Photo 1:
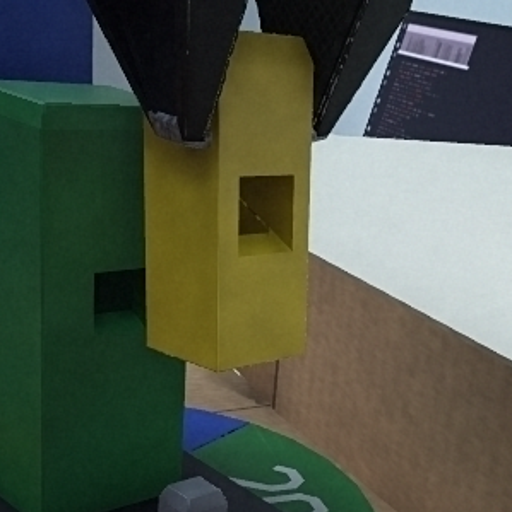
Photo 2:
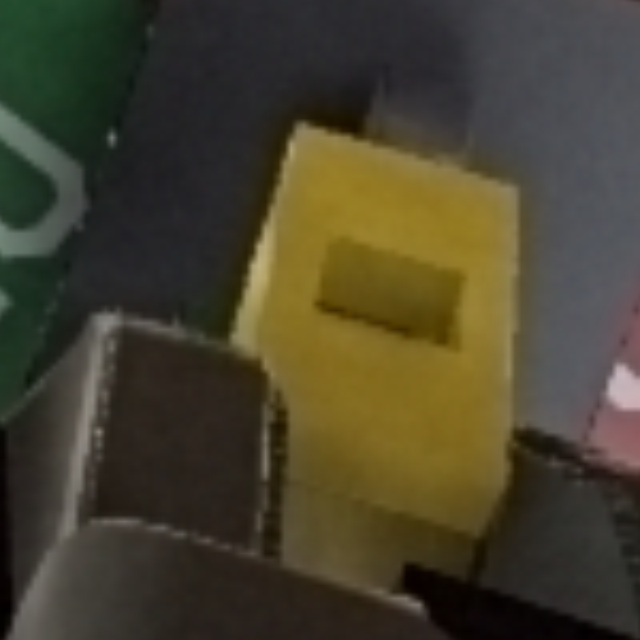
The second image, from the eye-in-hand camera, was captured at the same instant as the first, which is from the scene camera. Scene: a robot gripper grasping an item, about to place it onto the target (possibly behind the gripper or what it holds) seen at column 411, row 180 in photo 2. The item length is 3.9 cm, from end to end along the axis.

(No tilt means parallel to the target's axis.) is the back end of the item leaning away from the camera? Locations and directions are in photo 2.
yes
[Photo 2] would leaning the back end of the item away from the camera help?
no
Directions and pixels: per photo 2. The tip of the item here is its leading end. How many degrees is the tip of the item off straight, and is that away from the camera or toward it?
4°, toward the camera
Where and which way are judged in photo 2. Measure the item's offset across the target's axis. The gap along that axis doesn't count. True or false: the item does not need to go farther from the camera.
False
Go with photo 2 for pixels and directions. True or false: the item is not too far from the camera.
True
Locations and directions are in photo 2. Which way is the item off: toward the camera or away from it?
Toward the camera, 2.6 mm.
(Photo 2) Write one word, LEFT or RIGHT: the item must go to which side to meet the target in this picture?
RIGHT
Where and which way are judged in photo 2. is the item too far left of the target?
yes
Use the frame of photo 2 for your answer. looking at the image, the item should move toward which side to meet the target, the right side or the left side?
the right side
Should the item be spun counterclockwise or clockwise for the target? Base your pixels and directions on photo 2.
Clockwise
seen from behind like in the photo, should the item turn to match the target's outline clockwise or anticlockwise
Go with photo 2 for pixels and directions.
clockwise
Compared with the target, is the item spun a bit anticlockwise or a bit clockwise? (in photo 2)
anticlockwise
